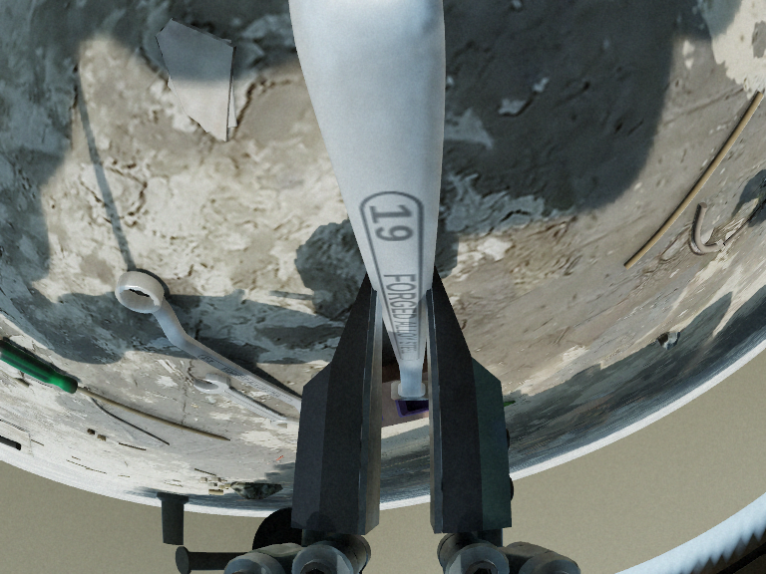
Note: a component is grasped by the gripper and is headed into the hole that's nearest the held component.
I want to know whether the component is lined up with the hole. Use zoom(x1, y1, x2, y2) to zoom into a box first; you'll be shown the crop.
zoom(360, 330, 460, 430)
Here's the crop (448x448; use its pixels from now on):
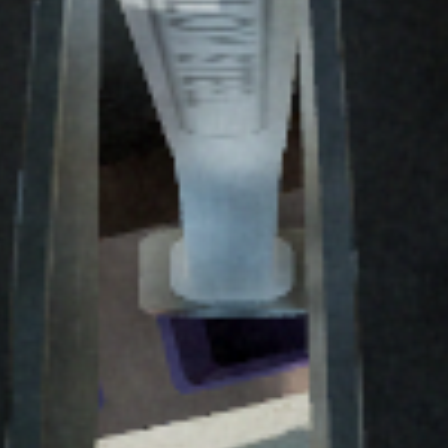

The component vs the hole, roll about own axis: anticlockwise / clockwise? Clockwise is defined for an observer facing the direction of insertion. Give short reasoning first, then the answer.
Across its leading end, its midline runs from (193, 281) to (273, 280)
Matched to the hole, that would run from (194, 290) to (272, 271)
So it's rolled about 13° clockwise
=> Clockwise

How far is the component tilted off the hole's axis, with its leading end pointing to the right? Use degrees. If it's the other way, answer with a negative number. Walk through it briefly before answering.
Leading end at (233, 280)
50 mm back along its center line: (229, 245)
If it were straight, that would be at (171, 300)
The difference has a component of 56.5 px to the right
At about 8.57 px/mm, that's 56.5 / 8.57 = 6.6 mm
Its rear end leans asin(6.6 / 50) = 8° that way, so its leading end points to the left
=> -8

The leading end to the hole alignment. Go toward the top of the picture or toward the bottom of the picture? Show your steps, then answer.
Leading end at (233, 280), hole at (261, 327)
Gap along the axis ≈ 21.7 mm
Pushed straight in, it lands at (252, 274)
Its miss has a component of 53.1 px toward the top of the picture
Scale that way ≈ 6.11 px/mm
Offset = 53.1 / 6.11 = 8.7 mm
=> Down

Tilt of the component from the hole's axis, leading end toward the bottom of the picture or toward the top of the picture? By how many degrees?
7° down

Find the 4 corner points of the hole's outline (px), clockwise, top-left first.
(167, 306), (336, 264), (356, 347), (186, 388)

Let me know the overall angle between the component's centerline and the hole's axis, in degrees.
11
